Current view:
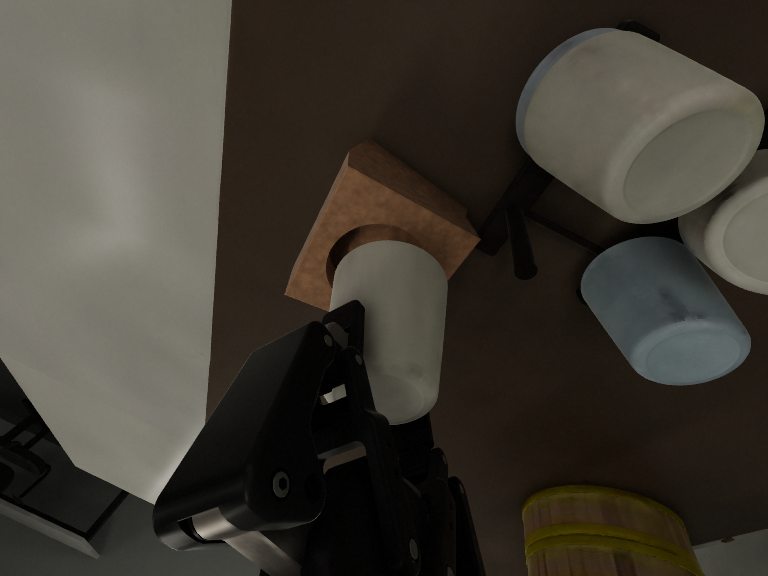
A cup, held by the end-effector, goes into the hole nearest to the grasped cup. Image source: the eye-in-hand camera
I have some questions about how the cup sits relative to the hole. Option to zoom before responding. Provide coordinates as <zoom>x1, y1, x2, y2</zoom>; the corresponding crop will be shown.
<zoom>220, 130, 510, 420</zoom>
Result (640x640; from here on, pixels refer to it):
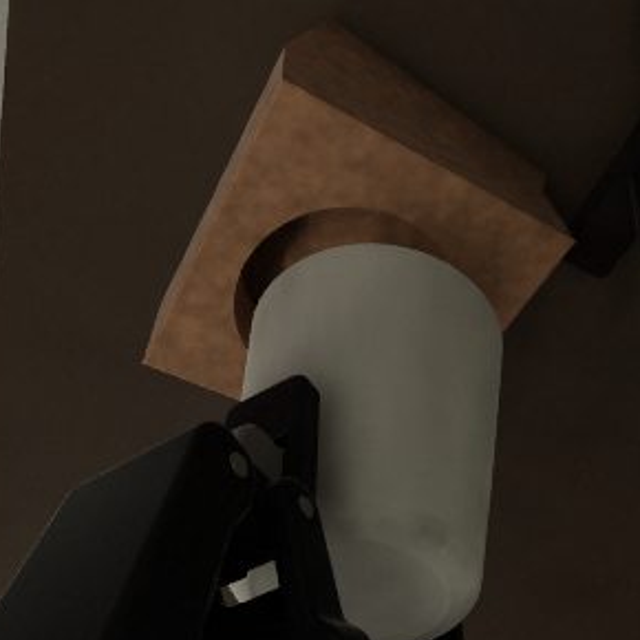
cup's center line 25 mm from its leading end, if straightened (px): (382,401)
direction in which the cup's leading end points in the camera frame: [0.09, -0.65, 0.76]
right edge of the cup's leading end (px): (502,348)
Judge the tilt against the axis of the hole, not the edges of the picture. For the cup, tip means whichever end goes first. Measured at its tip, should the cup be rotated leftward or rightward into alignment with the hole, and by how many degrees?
Leftward, 9.0°
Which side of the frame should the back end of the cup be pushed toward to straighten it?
Right
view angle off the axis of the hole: 32.0°
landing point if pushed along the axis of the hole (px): (366,284)
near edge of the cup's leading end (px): (363,242)
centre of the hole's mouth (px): (346,310)
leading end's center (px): (375,349)
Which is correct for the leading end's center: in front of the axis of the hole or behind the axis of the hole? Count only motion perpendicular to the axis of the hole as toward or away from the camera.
in front
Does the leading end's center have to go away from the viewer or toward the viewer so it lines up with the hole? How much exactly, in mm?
10 mm away
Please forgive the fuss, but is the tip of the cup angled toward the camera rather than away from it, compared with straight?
Yes
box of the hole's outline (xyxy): [234, 206, 457, 397]
